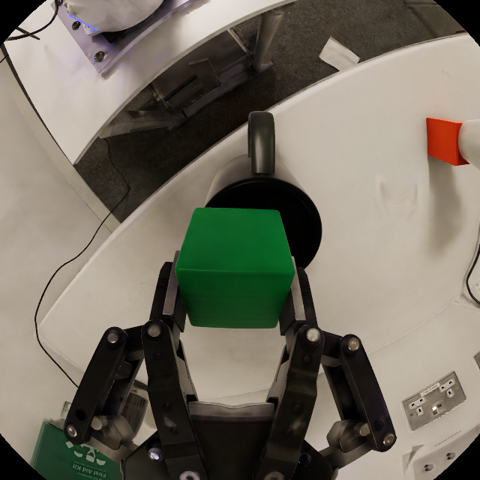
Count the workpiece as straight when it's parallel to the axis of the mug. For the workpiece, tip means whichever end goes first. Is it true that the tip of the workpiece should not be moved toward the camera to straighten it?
Yes

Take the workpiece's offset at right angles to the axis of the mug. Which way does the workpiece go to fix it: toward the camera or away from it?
Away from the camera, 5 mm.

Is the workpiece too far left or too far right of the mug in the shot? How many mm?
Left, 16 mm
